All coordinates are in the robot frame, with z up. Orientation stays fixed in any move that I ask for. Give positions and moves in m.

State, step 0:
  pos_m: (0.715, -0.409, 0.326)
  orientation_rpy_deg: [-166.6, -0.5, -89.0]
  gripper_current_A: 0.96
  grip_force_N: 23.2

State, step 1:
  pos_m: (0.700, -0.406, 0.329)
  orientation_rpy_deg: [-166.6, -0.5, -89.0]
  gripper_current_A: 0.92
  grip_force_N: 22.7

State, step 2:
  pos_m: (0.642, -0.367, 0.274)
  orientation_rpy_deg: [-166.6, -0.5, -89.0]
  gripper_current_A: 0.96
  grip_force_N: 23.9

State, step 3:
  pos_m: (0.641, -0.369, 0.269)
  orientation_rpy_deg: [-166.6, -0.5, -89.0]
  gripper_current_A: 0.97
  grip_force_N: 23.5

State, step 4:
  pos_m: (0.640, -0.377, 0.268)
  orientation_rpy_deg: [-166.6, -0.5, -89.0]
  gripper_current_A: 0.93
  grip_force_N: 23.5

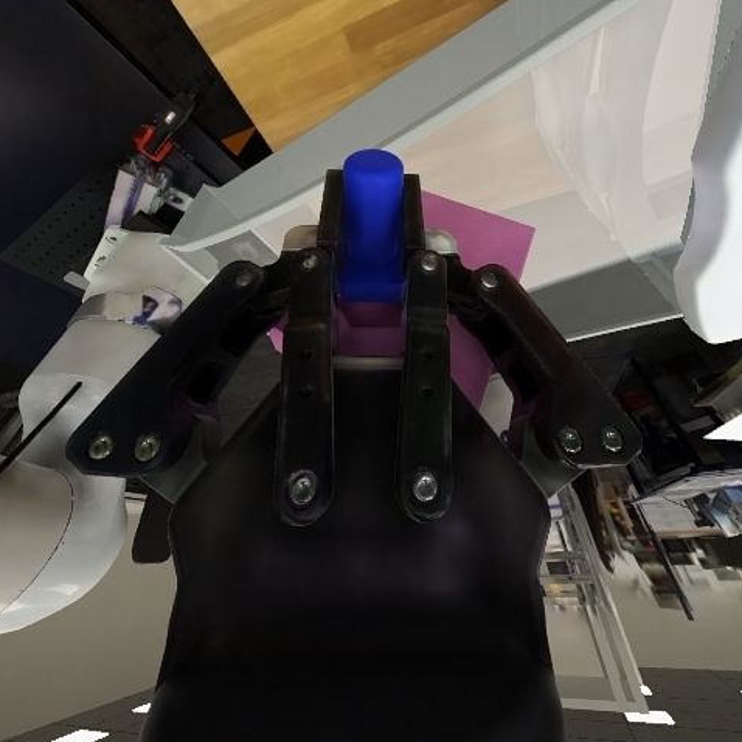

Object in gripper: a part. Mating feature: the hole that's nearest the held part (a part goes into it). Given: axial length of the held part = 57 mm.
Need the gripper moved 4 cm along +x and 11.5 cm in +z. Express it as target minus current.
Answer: (0.040, 0.000, 0.115)

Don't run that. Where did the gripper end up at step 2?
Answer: (0.642, -0.367, 0.274)
